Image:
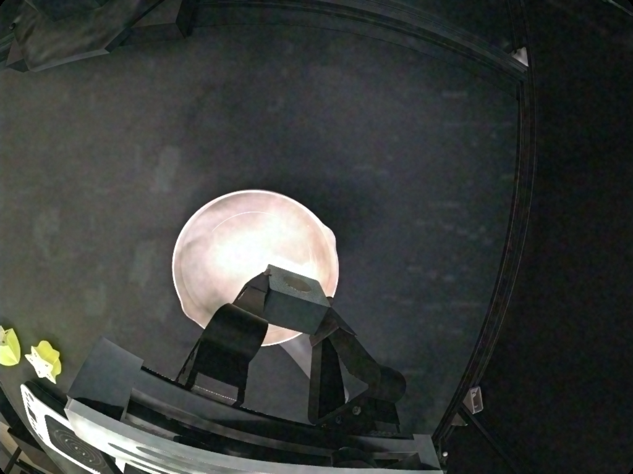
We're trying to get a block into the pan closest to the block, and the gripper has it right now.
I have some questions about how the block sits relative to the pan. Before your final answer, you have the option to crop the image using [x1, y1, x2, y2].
[120, 80, 450, 410]
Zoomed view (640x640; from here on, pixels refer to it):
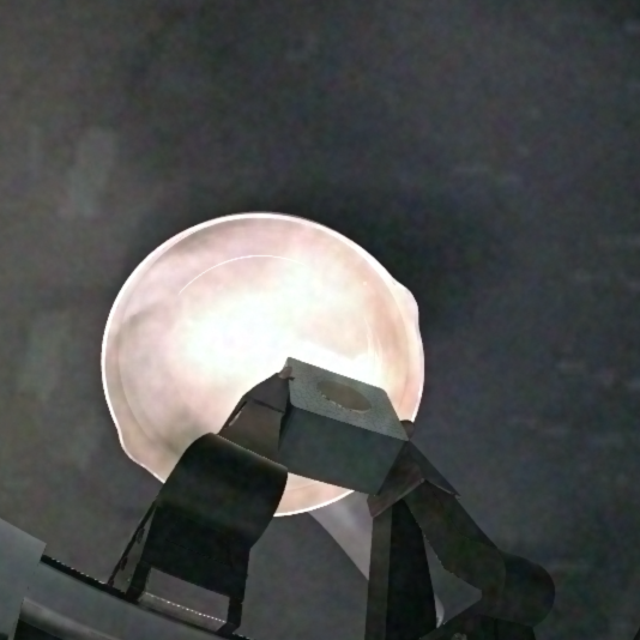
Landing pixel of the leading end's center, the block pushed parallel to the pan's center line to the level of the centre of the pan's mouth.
(324, 394)
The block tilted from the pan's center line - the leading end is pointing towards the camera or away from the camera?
towards
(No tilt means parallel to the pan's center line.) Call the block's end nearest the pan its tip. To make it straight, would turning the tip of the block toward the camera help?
No
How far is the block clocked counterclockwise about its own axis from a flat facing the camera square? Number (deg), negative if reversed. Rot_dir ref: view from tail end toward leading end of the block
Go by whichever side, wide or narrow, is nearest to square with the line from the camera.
-33.4
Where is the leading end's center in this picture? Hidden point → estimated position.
(325, 399)
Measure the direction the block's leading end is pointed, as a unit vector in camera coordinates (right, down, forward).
[-0.19, -0.27, 0.94]
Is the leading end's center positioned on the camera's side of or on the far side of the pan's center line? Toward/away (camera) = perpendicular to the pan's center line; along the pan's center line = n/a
far side
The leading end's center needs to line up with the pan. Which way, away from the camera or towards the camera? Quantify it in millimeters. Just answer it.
7.6 mm towards
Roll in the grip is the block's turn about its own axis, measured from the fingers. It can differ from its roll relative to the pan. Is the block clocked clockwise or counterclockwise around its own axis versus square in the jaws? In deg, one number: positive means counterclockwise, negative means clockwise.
9.4
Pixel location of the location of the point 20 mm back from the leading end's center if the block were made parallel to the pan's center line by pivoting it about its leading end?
(331, 424)
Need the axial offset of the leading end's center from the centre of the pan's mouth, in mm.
4.2
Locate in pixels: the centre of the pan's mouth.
(259, 378)
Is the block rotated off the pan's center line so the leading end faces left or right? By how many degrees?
0.5 deg left
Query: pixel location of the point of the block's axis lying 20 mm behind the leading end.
(331, 426)
